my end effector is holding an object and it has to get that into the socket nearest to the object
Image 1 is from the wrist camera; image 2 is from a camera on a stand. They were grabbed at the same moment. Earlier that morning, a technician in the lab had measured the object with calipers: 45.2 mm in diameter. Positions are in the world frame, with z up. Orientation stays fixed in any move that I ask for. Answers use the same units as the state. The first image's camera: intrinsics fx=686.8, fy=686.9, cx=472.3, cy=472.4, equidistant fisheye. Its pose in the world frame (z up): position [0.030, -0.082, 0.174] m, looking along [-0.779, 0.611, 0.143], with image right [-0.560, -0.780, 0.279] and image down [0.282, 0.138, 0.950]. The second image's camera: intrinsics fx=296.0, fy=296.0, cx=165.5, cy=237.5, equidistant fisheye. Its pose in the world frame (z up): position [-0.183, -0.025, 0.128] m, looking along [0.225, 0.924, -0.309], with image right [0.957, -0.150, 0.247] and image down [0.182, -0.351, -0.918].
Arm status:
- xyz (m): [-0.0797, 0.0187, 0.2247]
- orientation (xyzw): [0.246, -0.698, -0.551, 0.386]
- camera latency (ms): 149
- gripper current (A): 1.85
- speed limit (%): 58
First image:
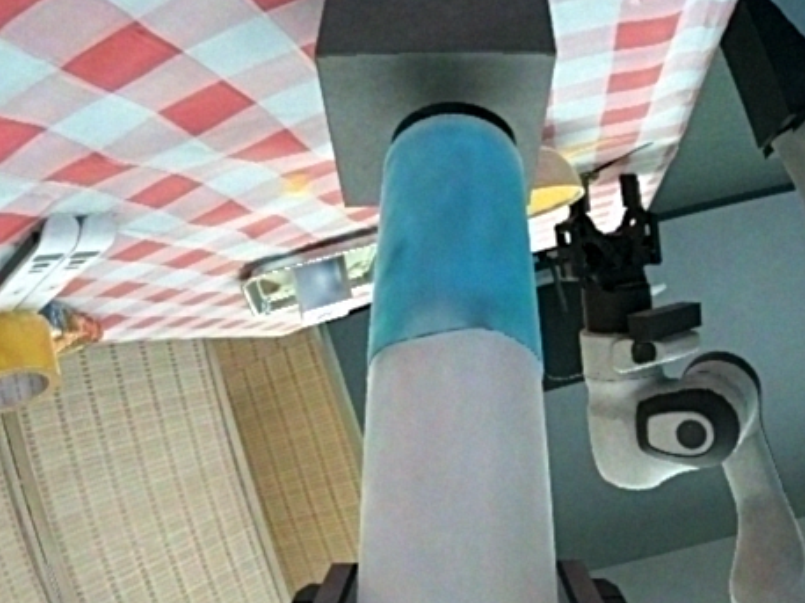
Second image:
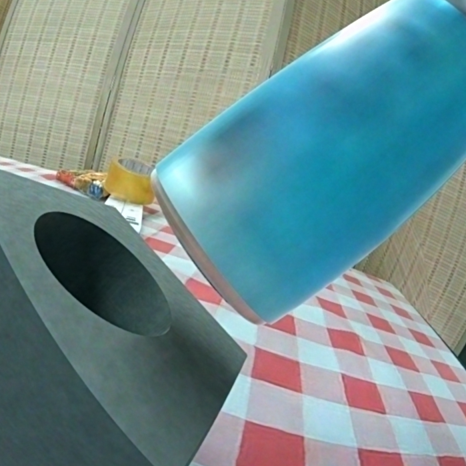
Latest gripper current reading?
1.85 A
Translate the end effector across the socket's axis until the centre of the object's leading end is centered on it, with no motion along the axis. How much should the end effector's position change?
[-0.0106, 0.0098, 0.0059]
